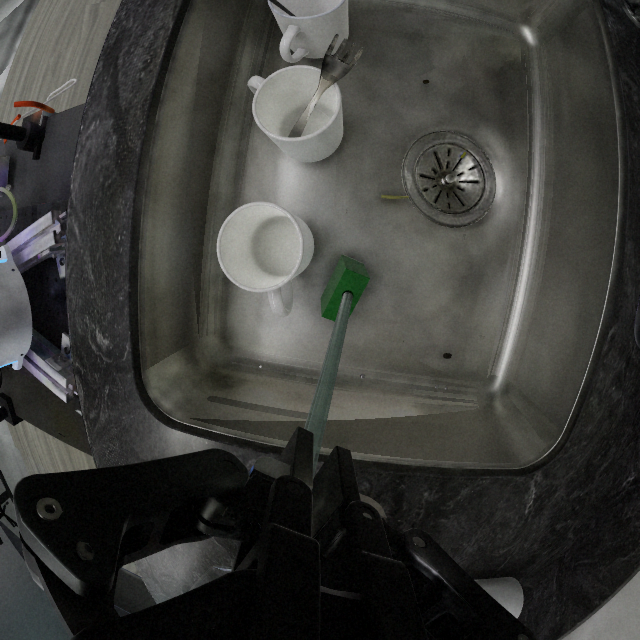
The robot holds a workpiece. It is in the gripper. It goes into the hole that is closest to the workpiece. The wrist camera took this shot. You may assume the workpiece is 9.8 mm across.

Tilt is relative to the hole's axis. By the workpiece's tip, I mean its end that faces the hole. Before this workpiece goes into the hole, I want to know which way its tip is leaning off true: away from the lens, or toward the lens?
Away from the lens
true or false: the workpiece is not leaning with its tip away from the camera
false
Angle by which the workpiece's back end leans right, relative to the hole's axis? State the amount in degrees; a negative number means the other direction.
-10
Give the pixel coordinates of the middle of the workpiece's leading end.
(347, 297)
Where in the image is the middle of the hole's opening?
(347, 295)
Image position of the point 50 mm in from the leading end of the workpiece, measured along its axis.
(341, 320)
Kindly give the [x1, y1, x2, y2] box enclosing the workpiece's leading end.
[342, 292, 352, 301]
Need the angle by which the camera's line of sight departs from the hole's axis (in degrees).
25°
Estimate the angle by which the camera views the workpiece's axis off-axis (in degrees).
22°
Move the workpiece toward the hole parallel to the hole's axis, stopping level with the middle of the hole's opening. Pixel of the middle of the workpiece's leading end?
(347, 295)
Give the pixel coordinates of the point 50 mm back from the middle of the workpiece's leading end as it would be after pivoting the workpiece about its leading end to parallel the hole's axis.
(353, 323)
